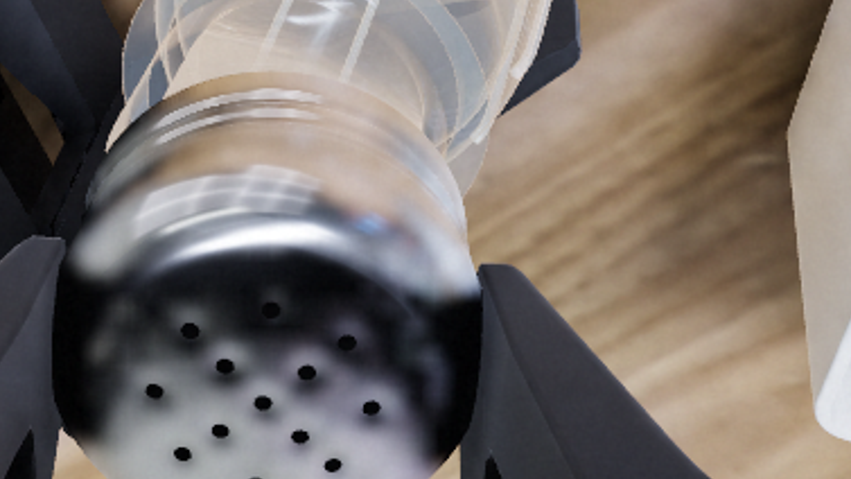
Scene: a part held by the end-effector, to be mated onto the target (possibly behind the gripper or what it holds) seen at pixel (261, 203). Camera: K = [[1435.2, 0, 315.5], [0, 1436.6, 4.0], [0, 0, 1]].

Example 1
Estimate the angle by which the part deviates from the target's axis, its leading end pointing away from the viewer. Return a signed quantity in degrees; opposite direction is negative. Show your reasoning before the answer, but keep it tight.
Leading end at (274, 241)
20 mm back along its center line: (264, 392)
If it were straight, that would be at (208, 411)
The difference has a component of 31.9 px toward the viewer
At about 9.21 px/mm, that's 31.9 / 9.21 = 3.5 mm
Its back end leans asin(3.5 / 20) = 10° that way, so its leading end points away from the viewer
Answer: 10
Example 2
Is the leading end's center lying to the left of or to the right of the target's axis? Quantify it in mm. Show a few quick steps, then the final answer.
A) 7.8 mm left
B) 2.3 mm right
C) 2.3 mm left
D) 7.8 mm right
Leading end at (274, 241), target at (261, 203)
Gap along the axis ≈ 5.0 mm
Pushed straight on, it lands at (288, 206)
Its miss has a component of 26.1 px to the right
Scale that way ≈ 11.12 px/mm
Offset = 26.1 / 11.12 = 2.3 mm
Answer: B
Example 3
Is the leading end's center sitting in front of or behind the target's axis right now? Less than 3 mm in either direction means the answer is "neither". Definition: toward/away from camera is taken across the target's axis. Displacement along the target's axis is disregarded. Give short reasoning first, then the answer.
Leading end at (274, 241), target at (261, 203)
Gap along the axis ≈ 5.0 mm
Pushed straight on, it lands at (288, 206)
Its miss has a component of 7.4 px toward the viewer
Scale that way ≈ 8.47 px/mm
Offset = 7.4 / 8.47 = 0.9 mm
Answer: neither
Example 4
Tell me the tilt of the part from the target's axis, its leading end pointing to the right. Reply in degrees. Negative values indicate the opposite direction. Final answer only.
-10
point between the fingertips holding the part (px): (269, 309)
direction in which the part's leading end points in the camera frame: [0.01, -0.41, 0.91]
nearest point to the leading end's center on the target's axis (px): (246, 238)
